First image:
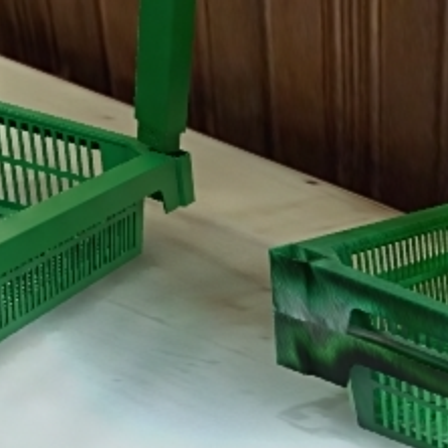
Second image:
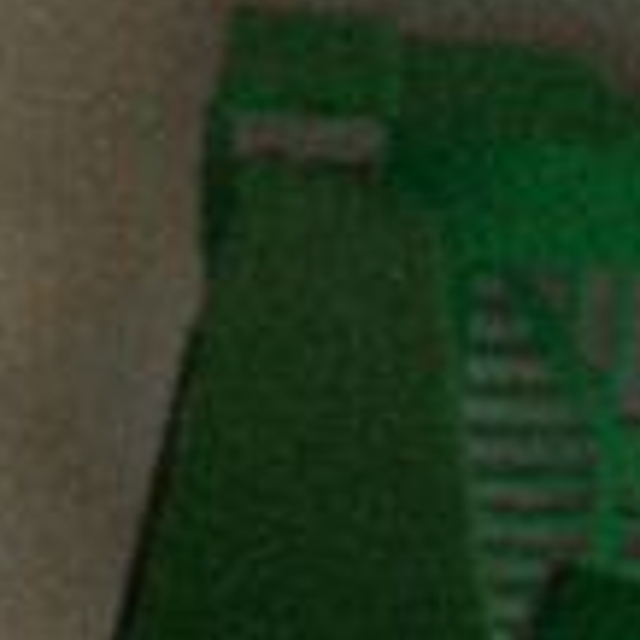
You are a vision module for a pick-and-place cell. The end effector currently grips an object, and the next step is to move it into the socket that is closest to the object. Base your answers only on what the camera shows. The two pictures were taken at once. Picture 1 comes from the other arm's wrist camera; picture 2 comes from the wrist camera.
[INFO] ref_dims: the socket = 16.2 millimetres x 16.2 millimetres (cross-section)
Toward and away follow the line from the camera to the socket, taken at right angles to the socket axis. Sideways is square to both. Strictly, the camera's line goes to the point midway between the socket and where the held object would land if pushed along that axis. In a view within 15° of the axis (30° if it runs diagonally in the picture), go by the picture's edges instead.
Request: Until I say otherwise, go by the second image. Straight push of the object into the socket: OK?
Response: No. Tilt the object's back end 10.8° away from the viewer, pivoting on its leading end. Twist it 13.7° anticlockwise, as seen from its back end. Move the object 2.1 mm to the left and 4.4 mm toward the viewer. Then slide it straight in.
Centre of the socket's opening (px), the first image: (167, 150)
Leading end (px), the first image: (157, 145)
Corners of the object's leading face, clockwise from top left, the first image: (135, 139), (153, 137), (179, 151), (161, 153)
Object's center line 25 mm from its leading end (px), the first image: (160, 98)
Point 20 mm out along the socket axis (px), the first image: (163, 111)
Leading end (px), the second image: (316, 241)
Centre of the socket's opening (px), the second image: (298, 190)
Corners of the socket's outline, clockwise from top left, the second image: (218, 108), (387, 119), (376, 270), (211, 260)
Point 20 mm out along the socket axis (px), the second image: (290, 283)
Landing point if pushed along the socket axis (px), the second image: (317, 232)
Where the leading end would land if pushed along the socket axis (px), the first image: (158, 149)
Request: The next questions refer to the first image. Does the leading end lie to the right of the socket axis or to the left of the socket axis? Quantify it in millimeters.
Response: 4.9 mm left
